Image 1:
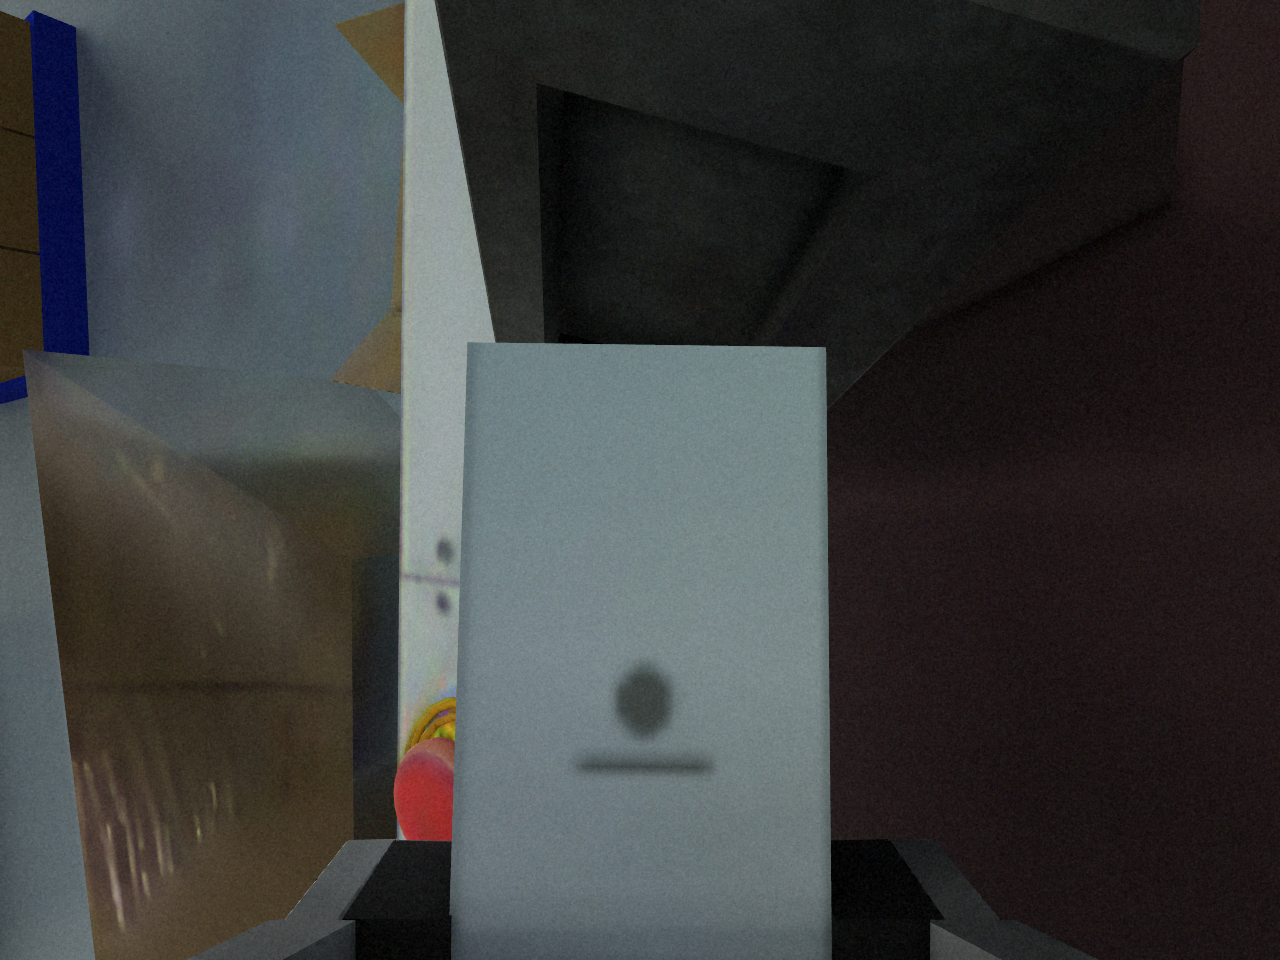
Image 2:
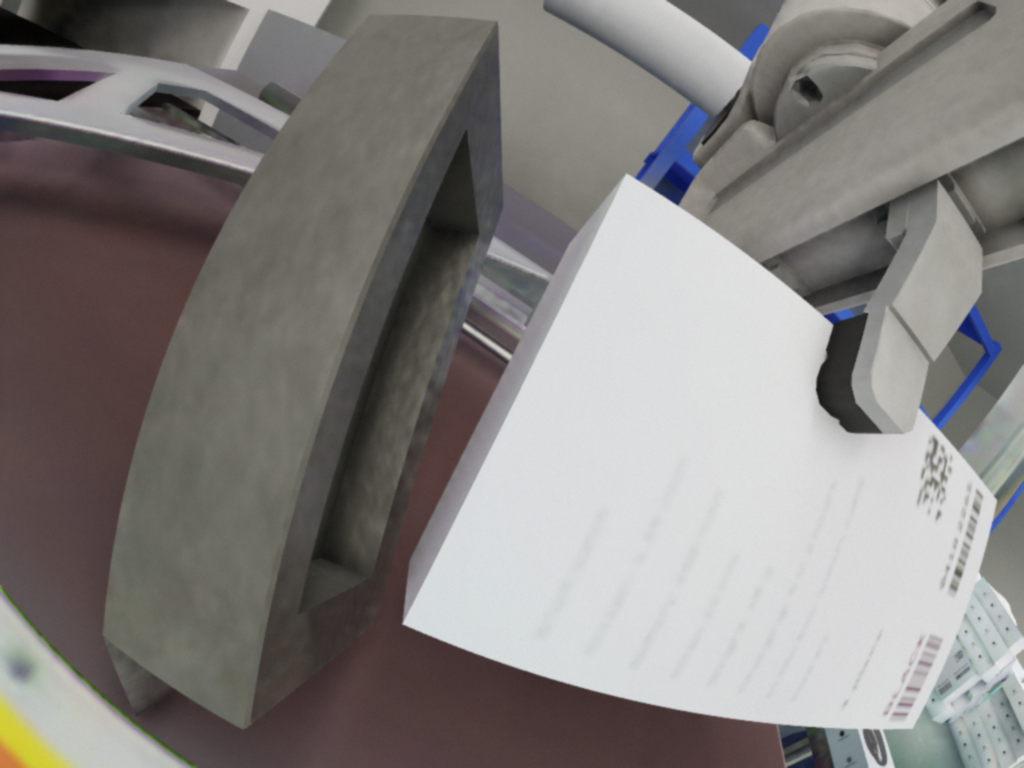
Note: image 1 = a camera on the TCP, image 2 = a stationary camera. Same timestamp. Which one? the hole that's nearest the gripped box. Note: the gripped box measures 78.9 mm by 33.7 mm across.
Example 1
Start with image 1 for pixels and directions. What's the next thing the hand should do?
Tilt the gripped box's rear end 13° to the left and 11° toward the viewer, pivoting on its leading end. Turn it 5° clockwise, as seen from its rear end. Shift the gripped box 1.4 mm to the left and 2.1 mm away from the viewer. Then slide it straight in.
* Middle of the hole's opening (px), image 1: (657, 314)
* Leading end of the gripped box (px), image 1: (642, 415)
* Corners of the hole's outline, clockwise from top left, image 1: (536, 82), (878, 176), (716, 427), (545, 384)
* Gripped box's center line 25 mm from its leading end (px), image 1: (640, 588)
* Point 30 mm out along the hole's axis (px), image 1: (612, 496)
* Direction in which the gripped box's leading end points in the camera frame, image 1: [0.01, -1.00, 0.08]
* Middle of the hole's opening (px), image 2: (406, 372)
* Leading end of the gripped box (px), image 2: (505, 388)
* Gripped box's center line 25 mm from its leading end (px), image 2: (623, 450)
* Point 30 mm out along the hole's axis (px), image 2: (572, 416)
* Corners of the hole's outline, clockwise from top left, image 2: (466, 128), (479, 235), (372, 577), (297, 615)
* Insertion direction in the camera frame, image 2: [-0.96, -0.26, 0.06]
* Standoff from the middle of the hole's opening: 17.6 mm
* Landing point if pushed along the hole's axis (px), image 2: (411, 363)
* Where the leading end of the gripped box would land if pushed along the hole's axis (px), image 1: (667, 310)
